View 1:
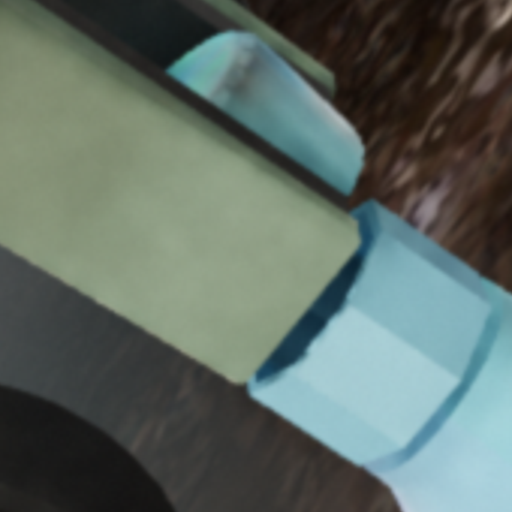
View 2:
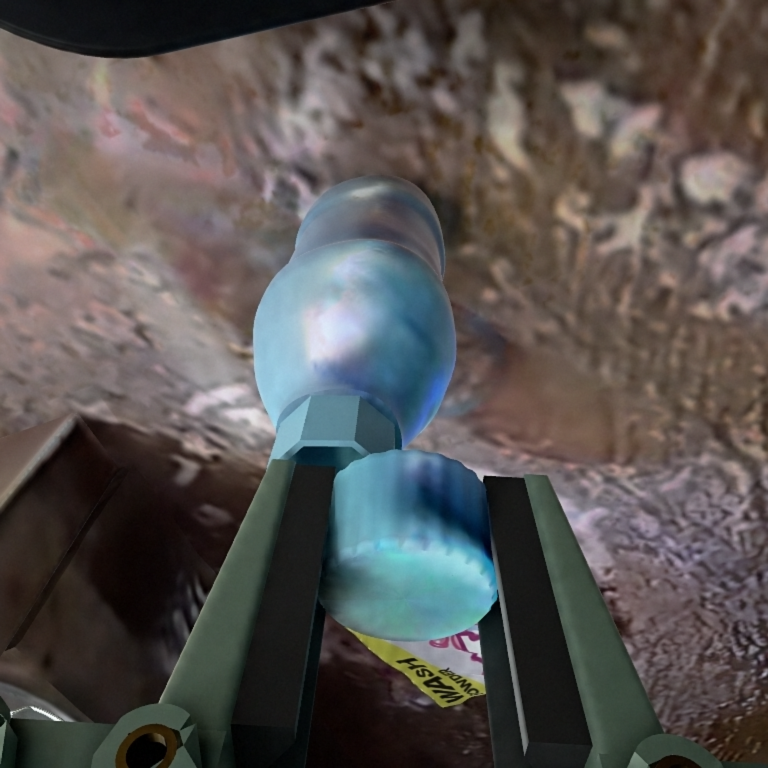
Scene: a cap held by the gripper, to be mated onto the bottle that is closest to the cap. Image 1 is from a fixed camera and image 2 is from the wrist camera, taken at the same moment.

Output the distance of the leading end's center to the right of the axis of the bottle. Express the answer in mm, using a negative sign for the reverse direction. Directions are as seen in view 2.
15

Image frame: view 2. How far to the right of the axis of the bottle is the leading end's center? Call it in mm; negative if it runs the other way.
15

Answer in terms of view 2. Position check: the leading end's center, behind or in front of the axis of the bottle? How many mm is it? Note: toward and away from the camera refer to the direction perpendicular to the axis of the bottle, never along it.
In front, 2 mm

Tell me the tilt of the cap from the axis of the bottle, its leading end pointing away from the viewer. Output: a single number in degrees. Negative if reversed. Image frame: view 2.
-10

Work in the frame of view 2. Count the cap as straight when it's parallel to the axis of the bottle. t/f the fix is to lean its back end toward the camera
true
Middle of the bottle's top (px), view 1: [310, 296]
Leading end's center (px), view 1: [268, 231]
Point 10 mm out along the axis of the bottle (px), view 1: [241, 249]
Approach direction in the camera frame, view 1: [0.80, 0.52, 0.29]
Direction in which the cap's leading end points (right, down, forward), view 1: [0.69, 0.63, 0.35]
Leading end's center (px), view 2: [407, 505]
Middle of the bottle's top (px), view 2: [330, 491]
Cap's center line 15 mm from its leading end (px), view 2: [406, 574]
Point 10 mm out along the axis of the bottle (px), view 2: [325, 526]
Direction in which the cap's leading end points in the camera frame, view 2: [0.04, -0.65, 0.76]
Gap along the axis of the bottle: 4 mm
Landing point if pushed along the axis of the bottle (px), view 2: [407, 490]
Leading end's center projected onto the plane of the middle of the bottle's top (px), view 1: [297, 251]

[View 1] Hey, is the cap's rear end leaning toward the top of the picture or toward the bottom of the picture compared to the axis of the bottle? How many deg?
Up, 9°

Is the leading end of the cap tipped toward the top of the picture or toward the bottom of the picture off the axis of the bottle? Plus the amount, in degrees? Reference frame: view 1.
Down, 9°
